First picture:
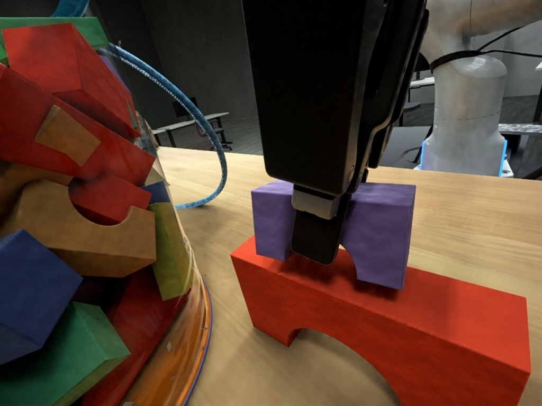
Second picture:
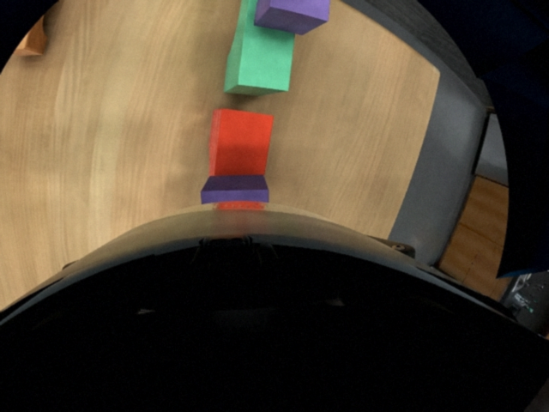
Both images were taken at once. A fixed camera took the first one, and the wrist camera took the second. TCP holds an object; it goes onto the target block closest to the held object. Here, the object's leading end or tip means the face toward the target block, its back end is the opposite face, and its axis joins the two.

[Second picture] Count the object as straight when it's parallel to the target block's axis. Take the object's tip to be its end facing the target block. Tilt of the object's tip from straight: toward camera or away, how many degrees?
Away, 6°
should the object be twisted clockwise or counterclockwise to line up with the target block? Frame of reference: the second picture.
clockwise
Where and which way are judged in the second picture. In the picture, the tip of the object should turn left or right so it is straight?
left
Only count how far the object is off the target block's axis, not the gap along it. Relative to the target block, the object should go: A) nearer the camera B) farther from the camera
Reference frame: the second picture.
A
